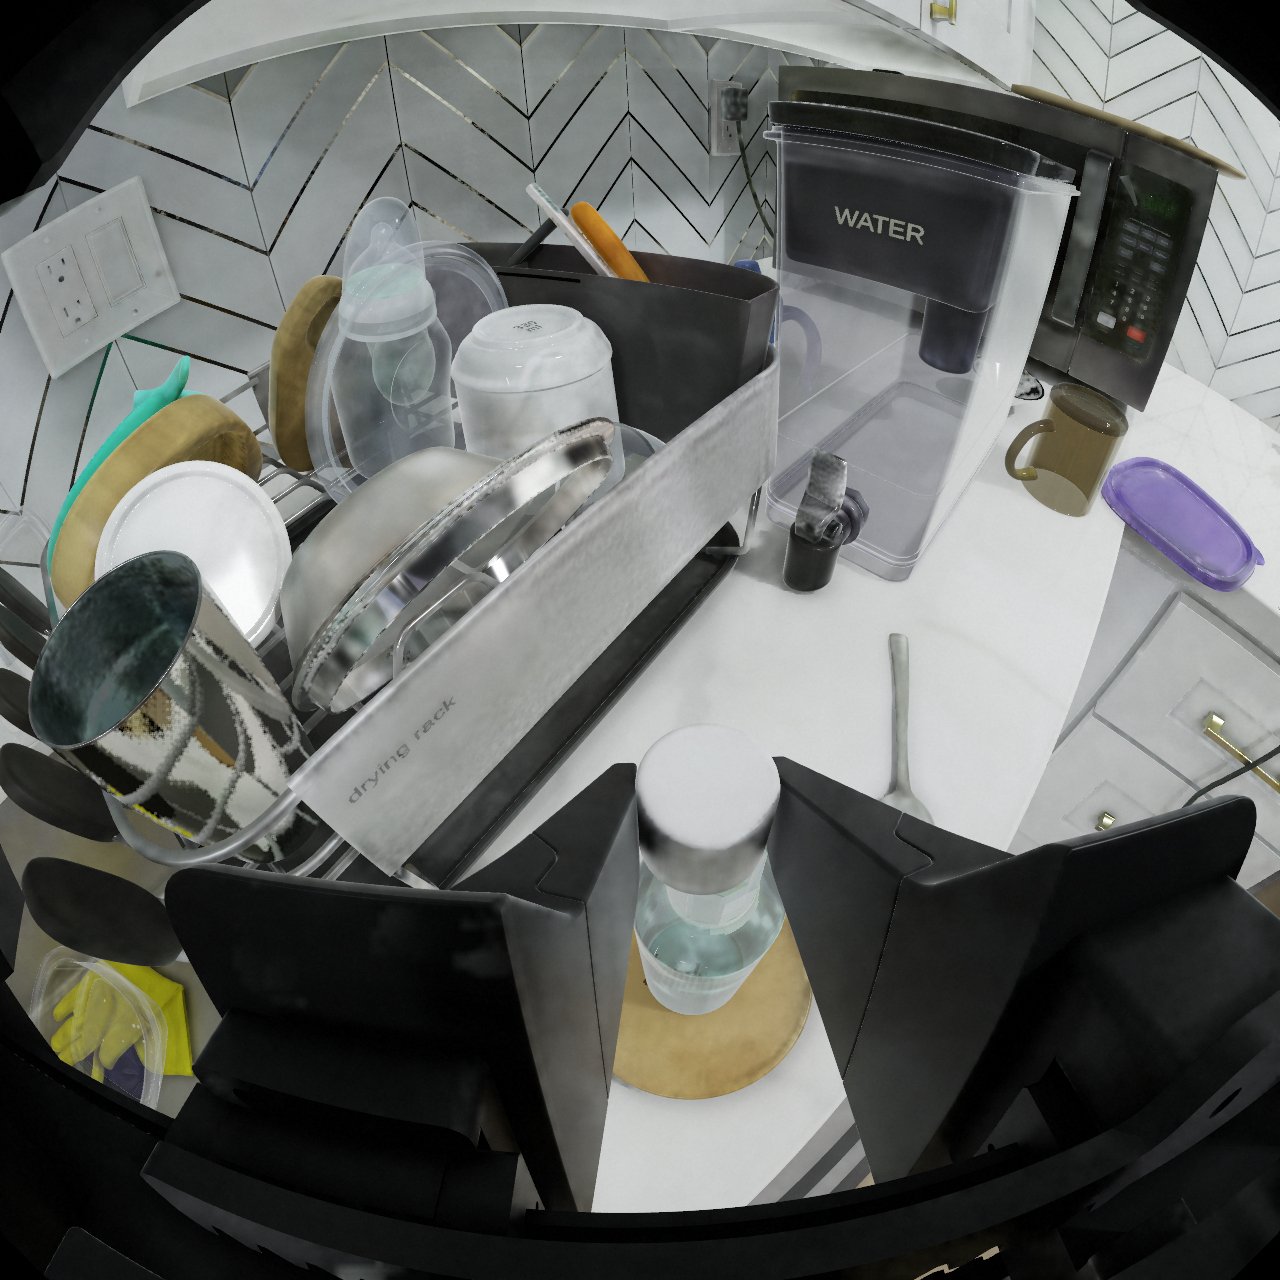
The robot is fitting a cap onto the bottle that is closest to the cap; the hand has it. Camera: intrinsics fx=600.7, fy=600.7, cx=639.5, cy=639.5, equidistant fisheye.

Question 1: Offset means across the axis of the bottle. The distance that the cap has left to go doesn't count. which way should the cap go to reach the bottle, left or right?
right

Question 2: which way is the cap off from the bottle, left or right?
left

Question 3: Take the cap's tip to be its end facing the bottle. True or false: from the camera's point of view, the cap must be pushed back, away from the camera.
False

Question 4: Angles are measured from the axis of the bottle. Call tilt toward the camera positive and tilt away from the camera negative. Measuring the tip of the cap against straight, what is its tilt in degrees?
+3.4°

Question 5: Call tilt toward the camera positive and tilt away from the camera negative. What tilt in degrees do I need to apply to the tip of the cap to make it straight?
-3.4°

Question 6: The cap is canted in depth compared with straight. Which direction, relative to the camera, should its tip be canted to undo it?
Away from the camera
